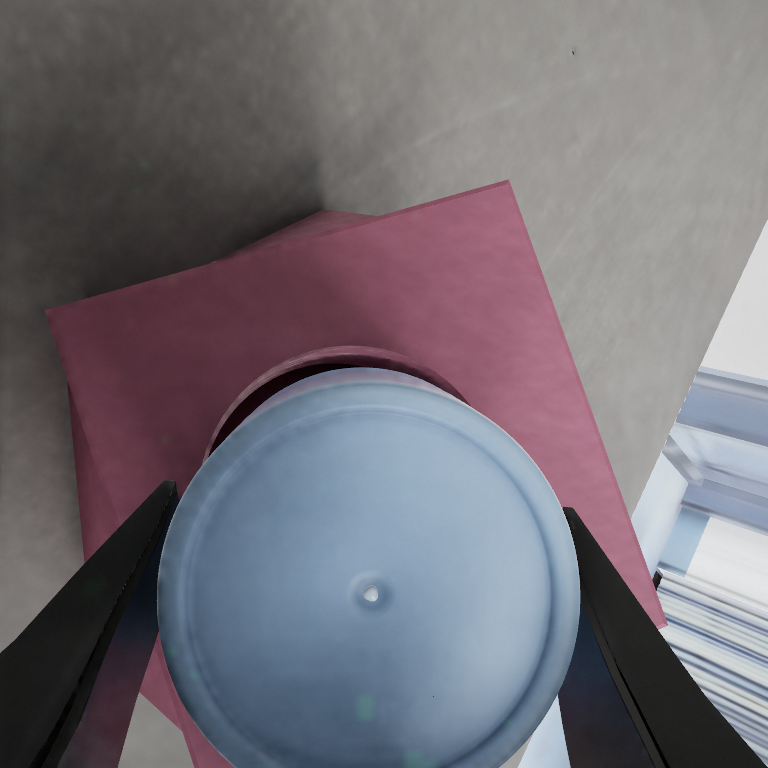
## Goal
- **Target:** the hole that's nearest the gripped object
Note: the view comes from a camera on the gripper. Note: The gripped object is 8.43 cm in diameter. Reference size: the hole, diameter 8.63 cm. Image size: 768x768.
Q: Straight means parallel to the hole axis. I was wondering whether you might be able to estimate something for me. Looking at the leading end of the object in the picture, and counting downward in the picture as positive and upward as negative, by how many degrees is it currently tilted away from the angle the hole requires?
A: -2°

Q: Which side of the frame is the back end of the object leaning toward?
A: Left

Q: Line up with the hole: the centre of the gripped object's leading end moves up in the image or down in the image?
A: up

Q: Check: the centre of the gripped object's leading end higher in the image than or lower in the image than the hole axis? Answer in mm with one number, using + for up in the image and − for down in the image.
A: -6.6

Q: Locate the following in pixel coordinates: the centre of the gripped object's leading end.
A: (362, 522)

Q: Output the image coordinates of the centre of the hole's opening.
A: (355, 497)

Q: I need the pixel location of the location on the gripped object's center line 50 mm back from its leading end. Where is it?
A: (364, 544)

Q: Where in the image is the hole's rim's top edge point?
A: (355, 345)

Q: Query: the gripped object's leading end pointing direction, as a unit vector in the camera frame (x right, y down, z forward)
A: [-0.04, 0.09, 1.00]

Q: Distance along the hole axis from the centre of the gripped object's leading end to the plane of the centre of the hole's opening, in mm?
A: Unclear when looking along the axis: about 1 to 24 mm. A side view would settle it.

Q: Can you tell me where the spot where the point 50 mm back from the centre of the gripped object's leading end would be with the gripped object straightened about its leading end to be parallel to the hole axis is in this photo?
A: (403, 537)

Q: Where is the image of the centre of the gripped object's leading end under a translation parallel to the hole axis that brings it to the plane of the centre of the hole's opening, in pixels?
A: (358, 521)

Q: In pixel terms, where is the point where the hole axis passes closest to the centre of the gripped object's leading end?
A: (359, 498)
